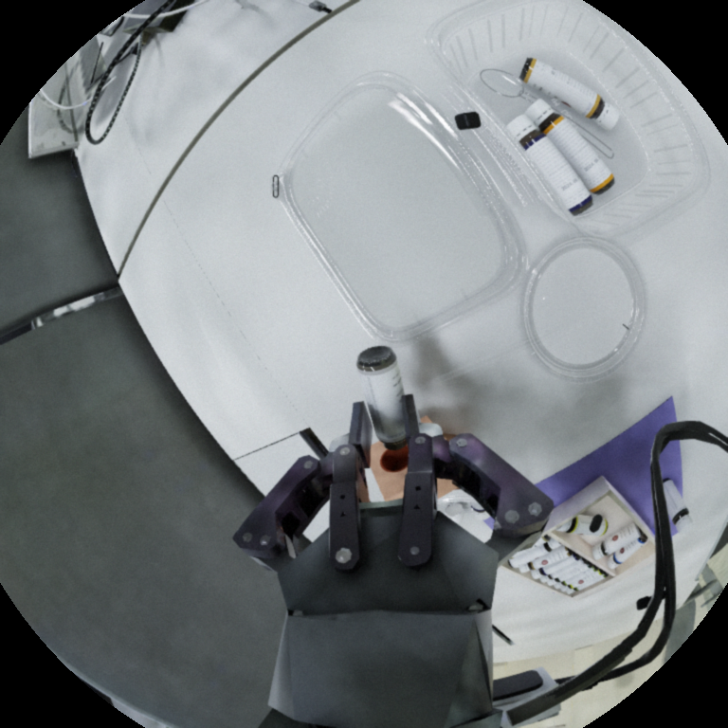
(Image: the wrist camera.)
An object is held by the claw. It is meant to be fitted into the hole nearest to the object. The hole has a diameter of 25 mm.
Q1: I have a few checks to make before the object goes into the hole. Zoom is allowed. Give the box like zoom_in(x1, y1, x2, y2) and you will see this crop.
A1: zoom_in(310, 360, 490, 540)
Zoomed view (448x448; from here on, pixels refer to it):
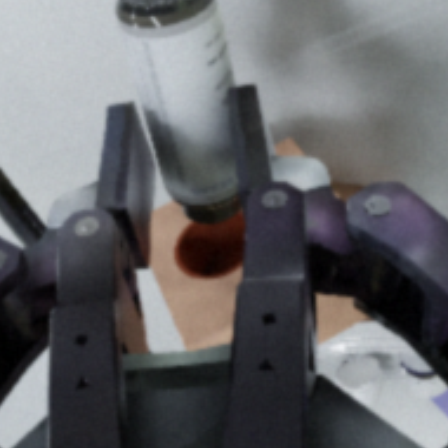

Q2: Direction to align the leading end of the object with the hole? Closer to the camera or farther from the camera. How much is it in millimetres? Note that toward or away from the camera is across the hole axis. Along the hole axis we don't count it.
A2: 8 mm farther

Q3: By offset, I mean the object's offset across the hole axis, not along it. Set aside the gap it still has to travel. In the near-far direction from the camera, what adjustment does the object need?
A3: Move it farther from the camera.

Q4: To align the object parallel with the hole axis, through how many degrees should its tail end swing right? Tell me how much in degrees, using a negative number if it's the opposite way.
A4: -9
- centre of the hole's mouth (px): (216, 242)
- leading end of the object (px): (213, 200)
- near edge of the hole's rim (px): (229, 269)
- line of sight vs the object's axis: 46°
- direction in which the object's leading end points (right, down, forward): [0.23, 0.85, 0.48]
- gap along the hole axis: 25 mm
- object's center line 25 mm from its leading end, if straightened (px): (182, 138)
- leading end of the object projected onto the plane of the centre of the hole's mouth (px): (239, 252)
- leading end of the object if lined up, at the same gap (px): (189, 190)
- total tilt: 9°
